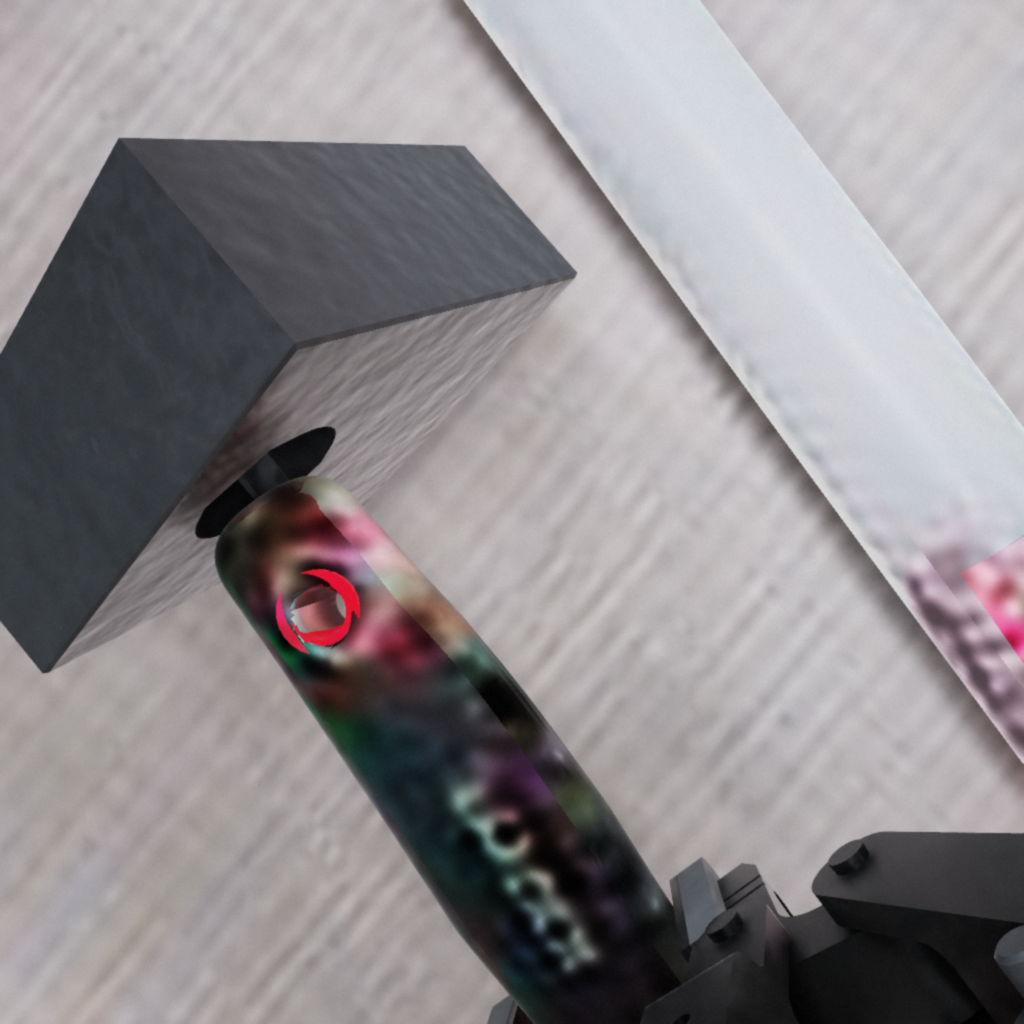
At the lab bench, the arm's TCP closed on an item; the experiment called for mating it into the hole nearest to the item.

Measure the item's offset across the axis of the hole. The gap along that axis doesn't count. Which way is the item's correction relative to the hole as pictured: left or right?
Right
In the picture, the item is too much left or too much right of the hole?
Too much left
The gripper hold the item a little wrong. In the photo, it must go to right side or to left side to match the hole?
Right side
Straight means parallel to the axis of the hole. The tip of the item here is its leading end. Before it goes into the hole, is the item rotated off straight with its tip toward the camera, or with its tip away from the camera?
It's rotated with its tip toward the camera.
